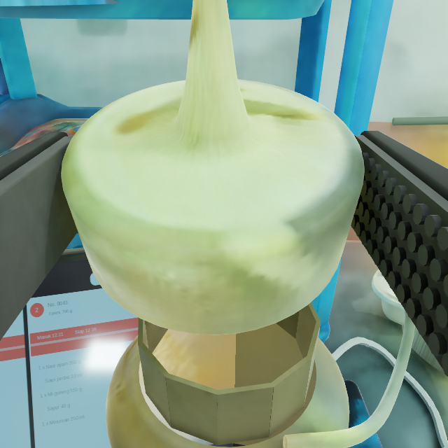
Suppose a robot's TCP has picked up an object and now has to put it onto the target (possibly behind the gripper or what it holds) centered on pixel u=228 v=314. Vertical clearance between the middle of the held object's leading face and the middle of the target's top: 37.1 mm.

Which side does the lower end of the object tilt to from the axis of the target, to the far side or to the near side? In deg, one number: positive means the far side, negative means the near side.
13

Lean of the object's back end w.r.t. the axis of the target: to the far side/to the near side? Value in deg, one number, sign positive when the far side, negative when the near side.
-13

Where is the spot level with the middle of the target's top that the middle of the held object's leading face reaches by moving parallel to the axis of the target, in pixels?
(216, 328)

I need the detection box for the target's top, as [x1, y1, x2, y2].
[137, 260, 319, 394]

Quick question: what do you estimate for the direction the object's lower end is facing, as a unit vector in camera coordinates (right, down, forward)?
[0.00, 0.71, 0.70]

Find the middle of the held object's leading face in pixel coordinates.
(215, 226)

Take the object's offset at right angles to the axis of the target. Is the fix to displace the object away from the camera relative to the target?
Yes

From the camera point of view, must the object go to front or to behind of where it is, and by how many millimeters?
To behind, 6 mm

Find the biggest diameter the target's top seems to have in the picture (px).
183 px

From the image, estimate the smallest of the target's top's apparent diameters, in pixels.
133 px

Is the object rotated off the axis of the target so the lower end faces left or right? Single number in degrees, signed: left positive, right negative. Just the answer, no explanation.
0
